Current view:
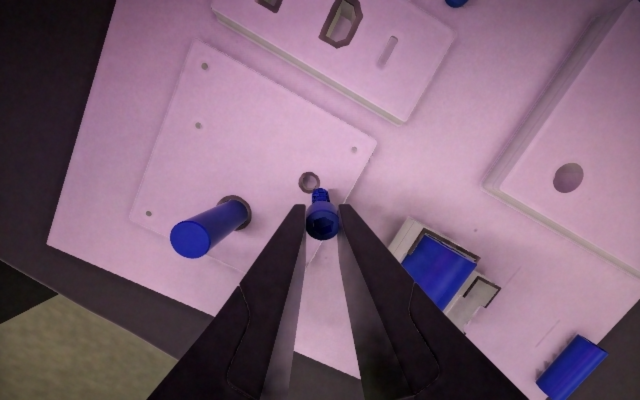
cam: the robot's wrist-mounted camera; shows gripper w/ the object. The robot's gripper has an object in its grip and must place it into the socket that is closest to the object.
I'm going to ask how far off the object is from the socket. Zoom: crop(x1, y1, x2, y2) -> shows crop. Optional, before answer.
crop(270, 150, 370, 250)
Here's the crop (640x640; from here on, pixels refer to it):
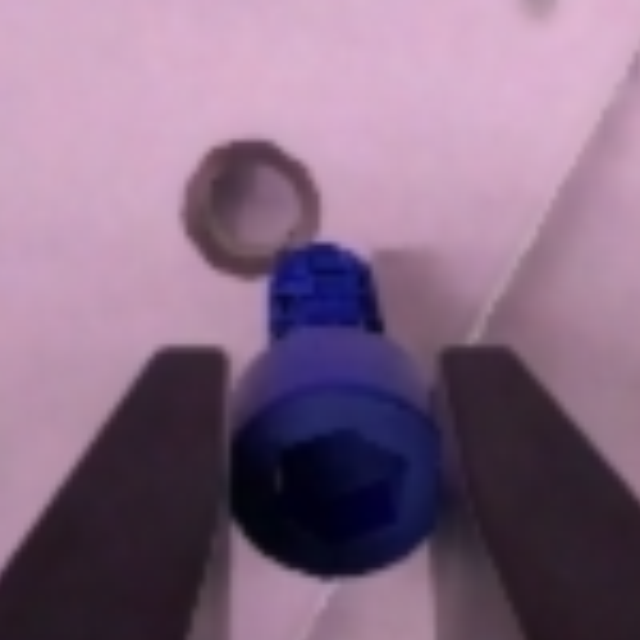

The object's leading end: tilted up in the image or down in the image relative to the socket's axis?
Up

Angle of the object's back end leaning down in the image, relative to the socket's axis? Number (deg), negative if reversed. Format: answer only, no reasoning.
+12.9

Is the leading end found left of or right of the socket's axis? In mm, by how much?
6 mm right

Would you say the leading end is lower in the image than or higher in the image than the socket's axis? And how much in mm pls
4 mm lower

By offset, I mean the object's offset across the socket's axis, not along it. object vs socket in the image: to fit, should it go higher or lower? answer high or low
high
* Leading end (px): (321, 291)
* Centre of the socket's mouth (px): (251, 211)
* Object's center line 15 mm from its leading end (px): (326, 379)
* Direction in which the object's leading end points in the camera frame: [-0.02, -0.41, 0.91]
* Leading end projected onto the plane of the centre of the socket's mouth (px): (319, 253)
